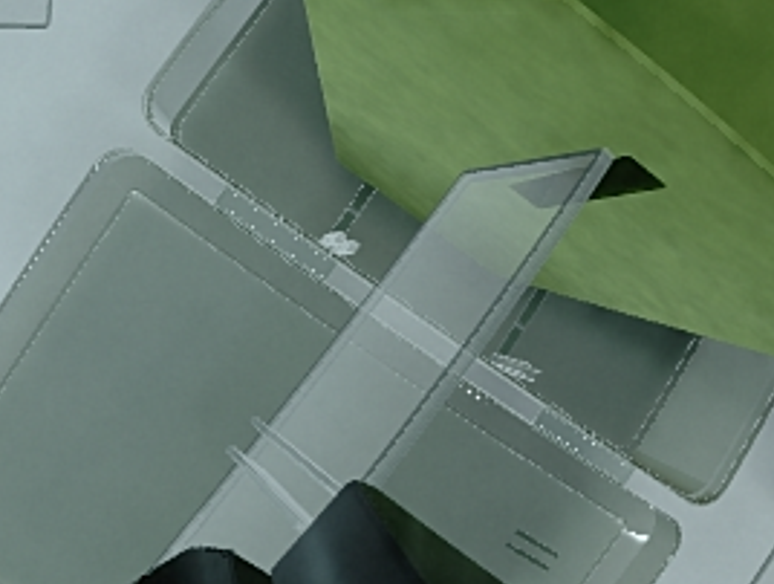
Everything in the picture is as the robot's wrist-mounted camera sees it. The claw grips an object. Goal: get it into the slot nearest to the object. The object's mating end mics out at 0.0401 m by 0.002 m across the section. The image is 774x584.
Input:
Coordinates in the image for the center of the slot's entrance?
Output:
(576, 186)
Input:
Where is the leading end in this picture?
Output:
(528, 164)
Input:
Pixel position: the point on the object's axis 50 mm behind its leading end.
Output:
(313, 452)
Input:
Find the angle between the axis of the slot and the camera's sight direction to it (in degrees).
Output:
72 degrees
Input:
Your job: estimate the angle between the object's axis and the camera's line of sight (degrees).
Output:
67 degrees
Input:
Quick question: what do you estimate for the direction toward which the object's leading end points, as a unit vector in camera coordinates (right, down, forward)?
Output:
[0.61, -0.76, 0.23]
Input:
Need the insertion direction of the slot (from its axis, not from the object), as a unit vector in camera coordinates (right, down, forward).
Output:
[0.57, -0.81, 0.15]
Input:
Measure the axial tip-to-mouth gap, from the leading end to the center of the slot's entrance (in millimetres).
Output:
3.3 mm
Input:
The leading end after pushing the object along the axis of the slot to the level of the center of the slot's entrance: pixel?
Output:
(540, 146)
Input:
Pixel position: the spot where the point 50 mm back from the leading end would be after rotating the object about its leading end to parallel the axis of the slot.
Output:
(330, 462)
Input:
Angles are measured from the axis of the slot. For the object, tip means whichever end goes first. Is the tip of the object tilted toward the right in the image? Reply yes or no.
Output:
yes
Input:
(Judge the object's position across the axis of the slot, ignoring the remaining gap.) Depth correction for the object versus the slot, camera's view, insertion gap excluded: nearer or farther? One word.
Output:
farther
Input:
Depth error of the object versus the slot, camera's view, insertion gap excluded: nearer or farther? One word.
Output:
nearer
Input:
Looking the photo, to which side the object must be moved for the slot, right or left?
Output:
Right
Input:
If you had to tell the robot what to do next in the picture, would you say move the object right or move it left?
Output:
I'd say move it right.
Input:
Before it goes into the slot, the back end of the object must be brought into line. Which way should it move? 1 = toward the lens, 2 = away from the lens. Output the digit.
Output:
2
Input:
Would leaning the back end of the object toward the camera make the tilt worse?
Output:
Yes
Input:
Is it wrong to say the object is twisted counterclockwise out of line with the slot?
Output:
Yes
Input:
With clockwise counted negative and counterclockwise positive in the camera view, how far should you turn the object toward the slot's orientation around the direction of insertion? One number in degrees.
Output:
+8°
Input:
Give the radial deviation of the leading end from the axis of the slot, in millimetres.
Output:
10.3 mm
